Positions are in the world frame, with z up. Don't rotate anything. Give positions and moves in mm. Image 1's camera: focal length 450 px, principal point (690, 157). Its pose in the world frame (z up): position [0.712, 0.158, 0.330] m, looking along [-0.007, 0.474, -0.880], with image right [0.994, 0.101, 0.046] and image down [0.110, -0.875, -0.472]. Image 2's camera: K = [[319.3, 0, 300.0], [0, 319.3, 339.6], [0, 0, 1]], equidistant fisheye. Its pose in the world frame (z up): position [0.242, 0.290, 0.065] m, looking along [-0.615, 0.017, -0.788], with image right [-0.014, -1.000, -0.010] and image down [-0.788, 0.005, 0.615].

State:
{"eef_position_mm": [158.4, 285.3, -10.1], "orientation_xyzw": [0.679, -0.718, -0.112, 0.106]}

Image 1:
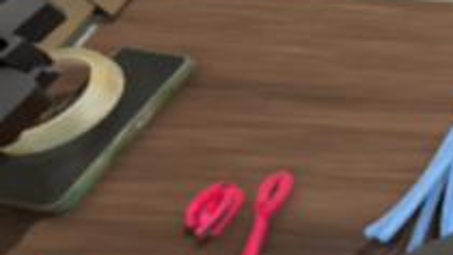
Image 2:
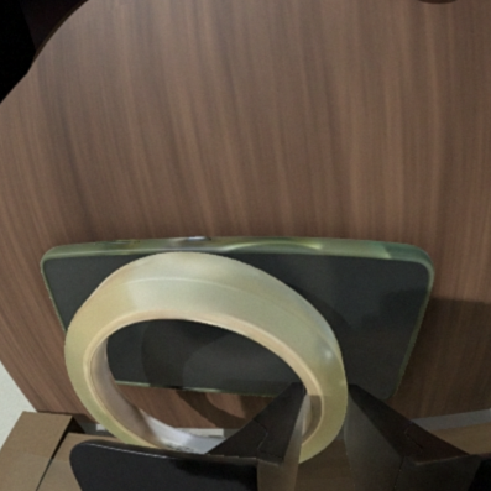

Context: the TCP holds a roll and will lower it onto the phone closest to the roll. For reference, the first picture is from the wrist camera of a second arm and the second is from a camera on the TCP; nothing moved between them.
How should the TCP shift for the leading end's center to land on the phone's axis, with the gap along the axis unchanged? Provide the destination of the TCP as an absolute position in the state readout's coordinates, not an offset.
[163.8, 282.8, -10.1]
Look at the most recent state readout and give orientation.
[0.679, -0.718, -0.112, 0.106]
